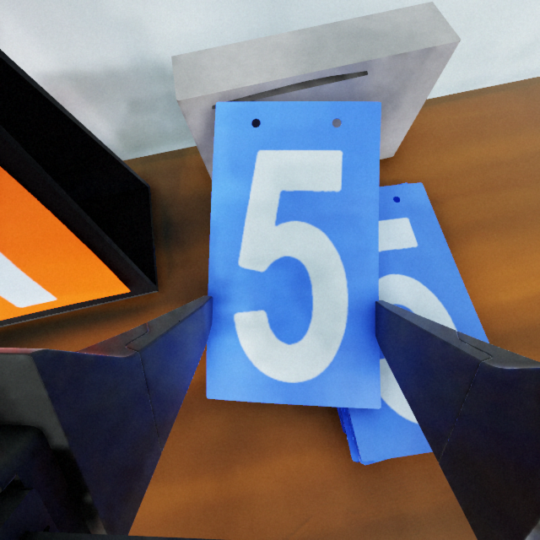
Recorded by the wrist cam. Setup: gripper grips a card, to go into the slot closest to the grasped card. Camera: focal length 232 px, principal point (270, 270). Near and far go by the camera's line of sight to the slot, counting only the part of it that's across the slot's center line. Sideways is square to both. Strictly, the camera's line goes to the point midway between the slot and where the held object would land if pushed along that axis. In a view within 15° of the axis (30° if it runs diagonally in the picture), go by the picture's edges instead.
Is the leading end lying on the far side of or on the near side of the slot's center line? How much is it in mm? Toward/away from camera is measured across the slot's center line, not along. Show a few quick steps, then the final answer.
Leading end at (296, 99), slot at (290, 88)
Gap along the axis ≈ 12.9 mm
Pushed straight in, it lands at (290, 81)
Its miss has a component of 6.0 px to the near side
Scale that way ≈ 1.97 px/mm
Offset = 6.0 / 1.97 = 3.0 mm
Final answer: 3.0 mm to the near side
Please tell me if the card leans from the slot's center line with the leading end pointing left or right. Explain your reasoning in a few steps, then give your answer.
Leading end at (296, 99)
50 mm back along its center line: (295, 203)
If it were straight, that would be at (326, 185)
The difference has a component of 36.7 px left
At about 2.39 px/mm, that's 36.7 / 2.39 = 15.4 mm
Its tail end leans asin(15.4 / 50) = 18° that way, so its leading end points right
Final answer: Right
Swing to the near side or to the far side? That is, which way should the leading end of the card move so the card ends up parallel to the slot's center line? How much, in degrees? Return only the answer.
9° to the far side
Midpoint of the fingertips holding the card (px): (288, 308)
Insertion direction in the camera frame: [-0.21, -0.93, 0.31]
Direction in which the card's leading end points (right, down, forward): [0.02, -1.00, 0.05]
